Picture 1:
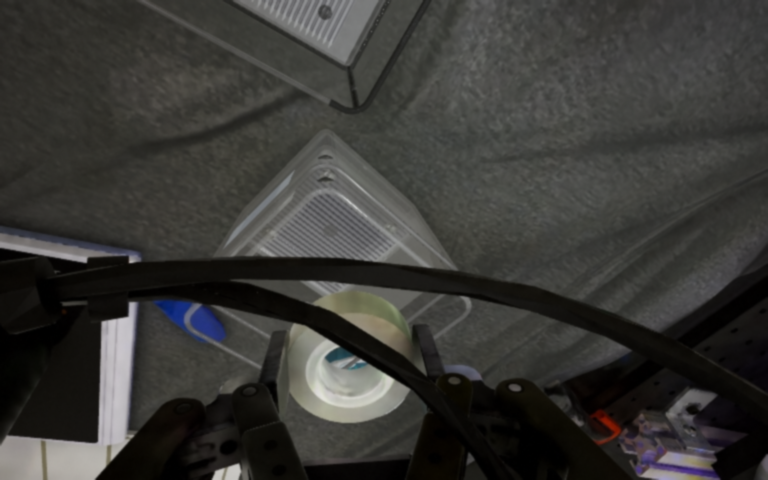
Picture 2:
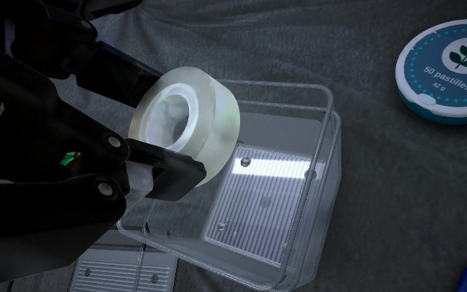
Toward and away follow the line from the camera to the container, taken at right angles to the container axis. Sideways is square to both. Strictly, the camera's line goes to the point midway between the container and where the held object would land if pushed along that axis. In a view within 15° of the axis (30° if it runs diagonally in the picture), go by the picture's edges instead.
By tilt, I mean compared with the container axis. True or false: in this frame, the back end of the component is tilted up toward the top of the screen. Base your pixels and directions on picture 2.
False
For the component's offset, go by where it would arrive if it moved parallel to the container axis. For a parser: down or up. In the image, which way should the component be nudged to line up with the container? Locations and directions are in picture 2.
down
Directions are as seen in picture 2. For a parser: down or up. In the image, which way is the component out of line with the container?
up
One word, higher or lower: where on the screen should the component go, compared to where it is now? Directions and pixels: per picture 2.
lower
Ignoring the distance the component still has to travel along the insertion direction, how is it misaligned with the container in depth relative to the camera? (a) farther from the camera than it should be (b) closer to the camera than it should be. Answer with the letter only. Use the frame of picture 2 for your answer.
a
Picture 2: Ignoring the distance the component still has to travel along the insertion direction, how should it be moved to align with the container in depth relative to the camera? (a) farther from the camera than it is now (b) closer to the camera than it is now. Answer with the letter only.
b
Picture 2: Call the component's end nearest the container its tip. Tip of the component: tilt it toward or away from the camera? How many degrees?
Away, 4°
